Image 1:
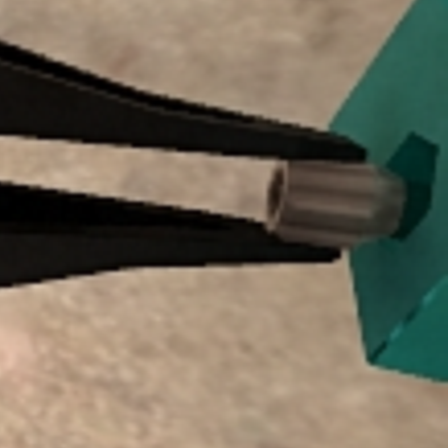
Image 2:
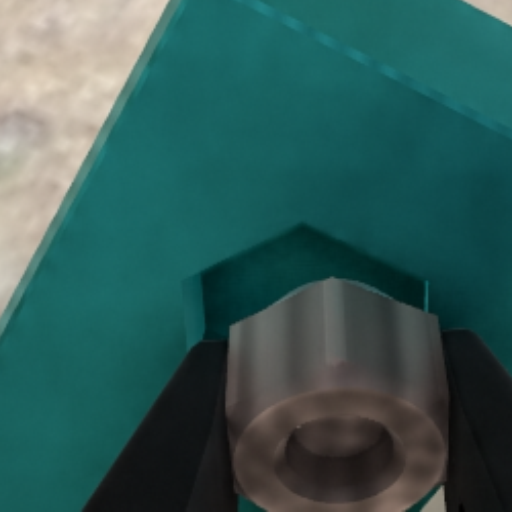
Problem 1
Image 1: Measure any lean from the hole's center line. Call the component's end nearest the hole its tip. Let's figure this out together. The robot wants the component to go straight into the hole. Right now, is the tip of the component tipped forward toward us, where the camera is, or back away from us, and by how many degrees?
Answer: Forward toward us, 5 degrees.
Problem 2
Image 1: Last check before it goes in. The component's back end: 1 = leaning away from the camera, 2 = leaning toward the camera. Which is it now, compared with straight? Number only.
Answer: 1
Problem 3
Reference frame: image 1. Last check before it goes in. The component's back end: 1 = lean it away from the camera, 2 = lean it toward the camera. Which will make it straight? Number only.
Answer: 2
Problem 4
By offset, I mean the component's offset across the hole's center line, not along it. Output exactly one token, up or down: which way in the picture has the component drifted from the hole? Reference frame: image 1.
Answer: down
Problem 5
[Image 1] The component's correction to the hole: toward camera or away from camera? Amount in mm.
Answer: Away from camera, 1.4 mm.
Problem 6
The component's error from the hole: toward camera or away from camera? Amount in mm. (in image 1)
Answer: Toward camera, 1.4 mm.
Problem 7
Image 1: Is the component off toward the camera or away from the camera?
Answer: toward the camera
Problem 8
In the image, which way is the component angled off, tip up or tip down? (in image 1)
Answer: Tip up
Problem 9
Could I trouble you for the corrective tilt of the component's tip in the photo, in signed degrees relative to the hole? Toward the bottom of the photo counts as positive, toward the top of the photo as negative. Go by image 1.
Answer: +4°
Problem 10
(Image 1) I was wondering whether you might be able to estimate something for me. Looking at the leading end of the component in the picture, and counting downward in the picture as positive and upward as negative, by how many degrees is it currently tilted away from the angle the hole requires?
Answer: -4°
